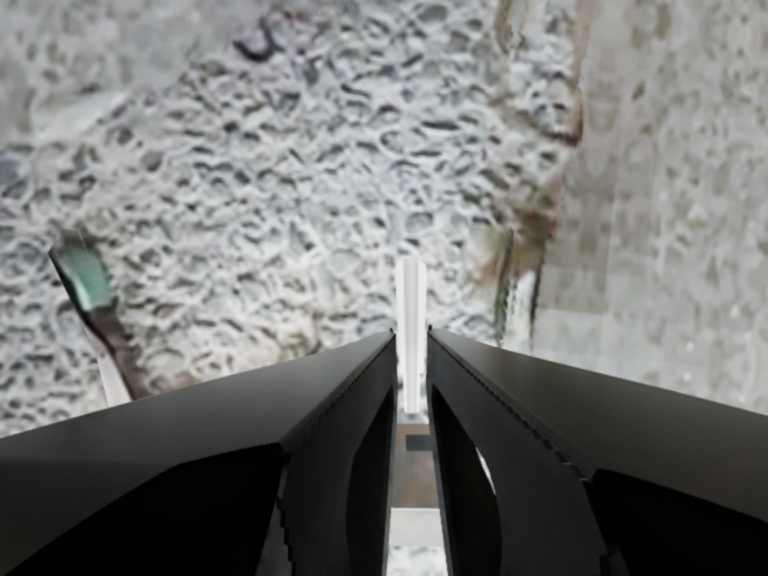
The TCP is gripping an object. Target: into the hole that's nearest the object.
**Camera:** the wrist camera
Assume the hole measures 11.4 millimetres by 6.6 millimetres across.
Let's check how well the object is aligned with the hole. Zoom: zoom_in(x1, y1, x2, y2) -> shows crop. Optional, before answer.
zoom_in(350, 330, 480, 460)
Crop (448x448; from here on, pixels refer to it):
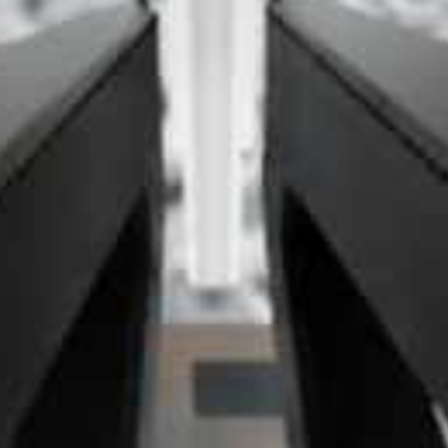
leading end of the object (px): (212, 272)
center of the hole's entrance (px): (240, 388)
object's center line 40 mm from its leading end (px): (211, 23)
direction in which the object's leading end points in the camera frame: [0.06, 0.80, 0.60]
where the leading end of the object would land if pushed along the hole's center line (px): (214, 362)
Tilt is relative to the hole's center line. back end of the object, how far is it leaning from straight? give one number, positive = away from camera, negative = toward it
-3°
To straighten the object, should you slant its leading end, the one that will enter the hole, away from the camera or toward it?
toward
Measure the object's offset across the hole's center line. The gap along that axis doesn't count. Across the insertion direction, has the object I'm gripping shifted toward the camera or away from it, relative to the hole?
It has shifted away from the camera.
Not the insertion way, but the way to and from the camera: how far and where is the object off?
2.9 mm too far from the camera
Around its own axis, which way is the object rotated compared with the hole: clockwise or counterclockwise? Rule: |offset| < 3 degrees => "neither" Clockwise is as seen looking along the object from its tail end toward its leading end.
neither
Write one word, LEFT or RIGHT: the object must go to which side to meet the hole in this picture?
RIGHT
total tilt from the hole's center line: 3 degrees
